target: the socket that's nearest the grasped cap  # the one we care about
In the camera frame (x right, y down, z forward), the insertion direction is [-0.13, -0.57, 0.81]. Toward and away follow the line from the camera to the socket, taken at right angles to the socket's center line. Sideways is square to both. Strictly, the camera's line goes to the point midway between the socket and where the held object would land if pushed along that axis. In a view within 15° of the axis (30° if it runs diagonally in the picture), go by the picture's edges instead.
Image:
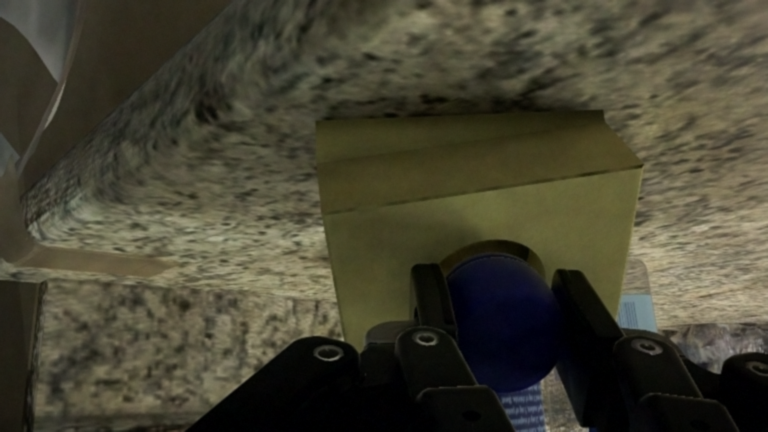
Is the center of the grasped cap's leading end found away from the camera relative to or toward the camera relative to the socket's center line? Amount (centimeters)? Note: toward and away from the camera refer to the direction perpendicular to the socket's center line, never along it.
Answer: 0.02 cm toward
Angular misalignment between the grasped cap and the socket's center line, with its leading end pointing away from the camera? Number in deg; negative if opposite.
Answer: 18.1
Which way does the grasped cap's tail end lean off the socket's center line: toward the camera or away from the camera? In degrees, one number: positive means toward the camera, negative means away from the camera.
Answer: 18.1
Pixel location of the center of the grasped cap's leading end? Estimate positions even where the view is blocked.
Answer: (489, 301)
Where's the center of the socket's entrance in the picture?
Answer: (484, 289)
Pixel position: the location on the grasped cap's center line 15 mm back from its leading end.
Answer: (499, 328)
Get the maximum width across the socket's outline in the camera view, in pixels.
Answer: 126
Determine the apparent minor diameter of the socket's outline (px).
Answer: 90
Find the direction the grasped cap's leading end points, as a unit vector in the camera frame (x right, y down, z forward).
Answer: [-0.02, -0.31, 0.95]
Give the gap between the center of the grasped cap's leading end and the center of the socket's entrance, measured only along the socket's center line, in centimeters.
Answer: 0.50
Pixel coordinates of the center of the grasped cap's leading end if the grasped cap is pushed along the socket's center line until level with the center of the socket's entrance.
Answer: (484, 289)
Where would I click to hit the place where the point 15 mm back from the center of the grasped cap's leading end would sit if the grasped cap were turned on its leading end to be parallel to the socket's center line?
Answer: (505, 342)
